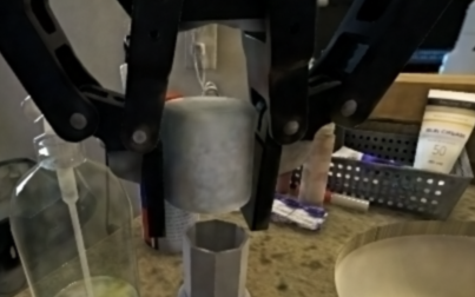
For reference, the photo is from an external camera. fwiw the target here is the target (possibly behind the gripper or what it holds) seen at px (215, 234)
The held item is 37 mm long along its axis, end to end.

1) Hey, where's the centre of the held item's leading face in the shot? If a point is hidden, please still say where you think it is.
(206, 195)
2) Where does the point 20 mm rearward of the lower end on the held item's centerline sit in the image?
(207, 148)
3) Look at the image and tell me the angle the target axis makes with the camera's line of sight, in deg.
57.0
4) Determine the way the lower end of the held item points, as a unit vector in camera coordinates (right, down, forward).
[0.02, 0.89, 0.45]
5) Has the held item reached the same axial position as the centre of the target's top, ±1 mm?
no
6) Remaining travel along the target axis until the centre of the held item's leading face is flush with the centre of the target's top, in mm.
22.2 mm
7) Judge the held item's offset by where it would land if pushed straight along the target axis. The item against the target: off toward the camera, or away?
toward the camera
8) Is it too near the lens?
Yes
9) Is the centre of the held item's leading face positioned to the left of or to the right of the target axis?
left
